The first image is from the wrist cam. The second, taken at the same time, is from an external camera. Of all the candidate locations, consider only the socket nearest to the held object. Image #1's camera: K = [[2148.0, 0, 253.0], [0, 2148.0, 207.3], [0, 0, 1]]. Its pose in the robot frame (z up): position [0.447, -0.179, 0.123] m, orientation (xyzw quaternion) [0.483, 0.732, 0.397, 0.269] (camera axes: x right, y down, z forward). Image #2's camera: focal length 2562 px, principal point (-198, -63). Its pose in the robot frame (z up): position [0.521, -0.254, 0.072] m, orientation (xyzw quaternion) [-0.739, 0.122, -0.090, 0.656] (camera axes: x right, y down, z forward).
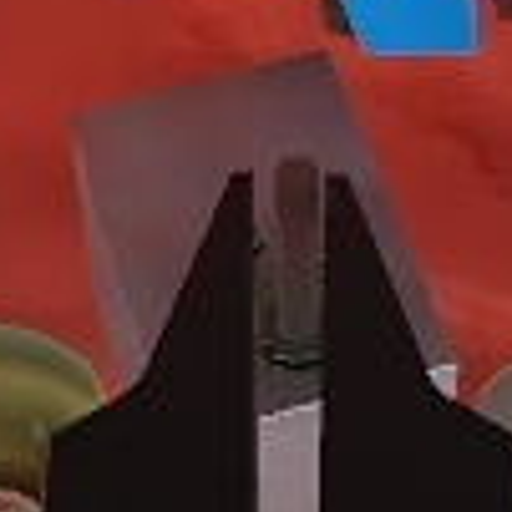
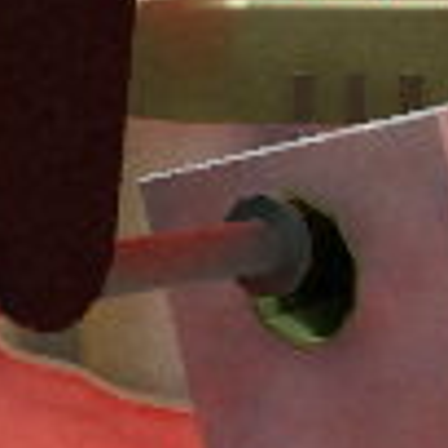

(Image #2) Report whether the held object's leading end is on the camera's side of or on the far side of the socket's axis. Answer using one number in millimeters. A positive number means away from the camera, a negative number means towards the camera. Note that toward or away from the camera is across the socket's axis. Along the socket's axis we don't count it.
-1
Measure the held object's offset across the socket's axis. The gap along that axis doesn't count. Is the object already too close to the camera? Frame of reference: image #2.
Yes
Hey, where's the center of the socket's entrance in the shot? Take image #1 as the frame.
(299, 325)
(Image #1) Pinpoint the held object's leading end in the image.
(296, 337)
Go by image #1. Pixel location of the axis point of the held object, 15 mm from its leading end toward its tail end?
(296, 258)
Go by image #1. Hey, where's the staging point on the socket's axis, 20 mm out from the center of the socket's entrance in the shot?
(301, 200)
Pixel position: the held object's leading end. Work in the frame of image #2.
(284, 242)
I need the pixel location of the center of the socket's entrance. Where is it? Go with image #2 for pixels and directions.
(299, 270)
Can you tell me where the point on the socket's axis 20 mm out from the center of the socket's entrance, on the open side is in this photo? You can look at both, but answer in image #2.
(79, 334)
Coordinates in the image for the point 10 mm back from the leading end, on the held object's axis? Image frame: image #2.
(179, 259)
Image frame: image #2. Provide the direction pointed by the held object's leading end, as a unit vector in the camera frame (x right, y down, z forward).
[0.75, -0.02, 0.66]
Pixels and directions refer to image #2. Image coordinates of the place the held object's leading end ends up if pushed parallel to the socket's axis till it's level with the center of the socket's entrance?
(302, 237)
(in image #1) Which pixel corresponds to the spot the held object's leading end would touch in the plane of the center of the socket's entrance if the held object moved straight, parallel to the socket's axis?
(296, 346)
